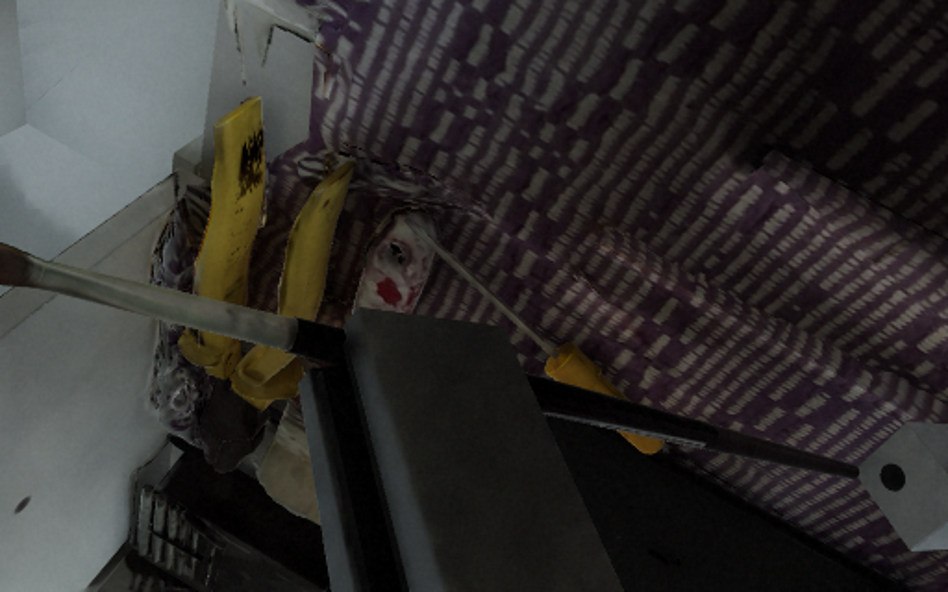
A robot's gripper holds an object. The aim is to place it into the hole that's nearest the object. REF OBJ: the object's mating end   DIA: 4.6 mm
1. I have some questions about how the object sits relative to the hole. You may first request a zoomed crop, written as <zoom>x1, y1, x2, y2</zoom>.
<zoom>710, 390, 910, 590</zoom>
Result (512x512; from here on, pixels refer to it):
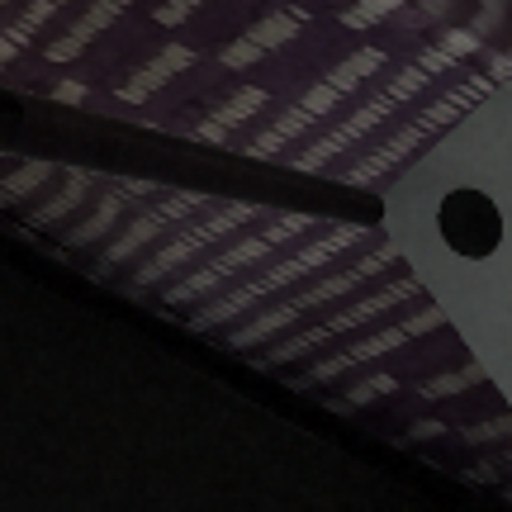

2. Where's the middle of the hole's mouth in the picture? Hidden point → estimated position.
(469, 223)

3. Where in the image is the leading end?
(373, 210)

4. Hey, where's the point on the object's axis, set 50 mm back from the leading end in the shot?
(13, 122)

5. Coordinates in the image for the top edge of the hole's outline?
(465, 190)

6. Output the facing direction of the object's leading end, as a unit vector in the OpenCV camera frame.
[0.81, 0.26, 0.52]

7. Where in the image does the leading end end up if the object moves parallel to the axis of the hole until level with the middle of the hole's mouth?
(407, 210)

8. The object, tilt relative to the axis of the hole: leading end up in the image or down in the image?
Down

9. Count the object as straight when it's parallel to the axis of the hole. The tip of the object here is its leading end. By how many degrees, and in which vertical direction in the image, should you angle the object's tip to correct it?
7° up

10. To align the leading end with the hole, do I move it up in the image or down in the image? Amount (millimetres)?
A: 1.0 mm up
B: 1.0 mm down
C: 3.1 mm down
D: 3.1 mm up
B

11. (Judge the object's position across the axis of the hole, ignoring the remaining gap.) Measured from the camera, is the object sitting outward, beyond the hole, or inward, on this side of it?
Outward

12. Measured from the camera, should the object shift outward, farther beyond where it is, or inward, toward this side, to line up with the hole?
Inward

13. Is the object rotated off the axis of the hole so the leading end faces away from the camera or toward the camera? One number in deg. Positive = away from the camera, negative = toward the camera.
+10

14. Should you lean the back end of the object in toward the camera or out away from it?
away
